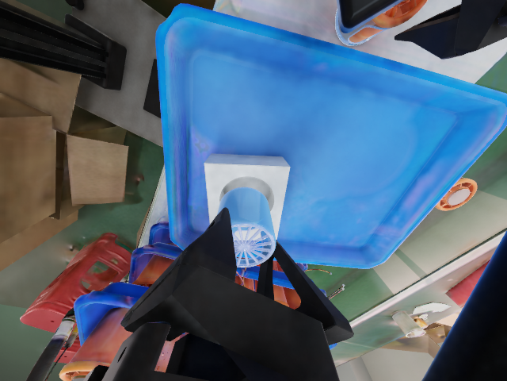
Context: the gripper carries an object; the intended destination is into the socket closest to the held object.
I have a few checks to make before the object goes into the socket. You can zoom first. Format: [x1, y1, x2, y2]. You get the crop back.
[190, 150, 330, 290]
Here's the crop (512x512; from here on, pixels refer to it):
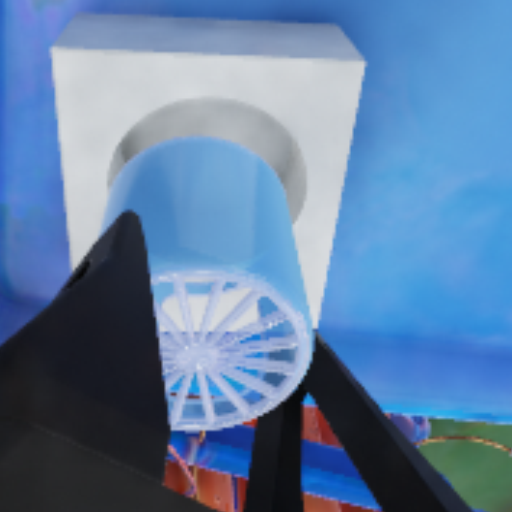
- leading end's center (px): [197, 215]
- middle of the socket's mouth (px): [208, 189]
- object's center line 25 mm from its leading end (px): [196, 270]
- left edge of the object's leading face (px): [106, 217]
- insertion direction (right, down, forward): [-0.05, -0.47, 0.88]
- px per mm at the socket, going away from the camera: 2.8
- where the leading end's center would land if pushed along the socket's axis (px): [197, 212]
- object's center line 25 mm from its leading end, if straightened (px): [197, 269]
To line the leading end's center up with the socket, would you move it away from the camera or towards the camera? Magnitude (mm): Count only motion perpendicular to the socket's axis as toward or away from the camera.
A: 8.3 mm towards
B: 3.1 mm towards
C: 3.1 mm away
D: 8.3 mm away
A
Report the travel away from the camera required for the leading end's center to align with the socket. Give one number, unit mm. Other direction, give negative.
-8.3
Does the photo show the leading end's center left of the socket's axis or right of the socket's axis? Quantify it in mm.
3.4 mm left
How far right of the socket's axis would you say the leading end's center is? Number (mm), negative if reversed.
-3.4
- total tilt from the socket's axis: 1°
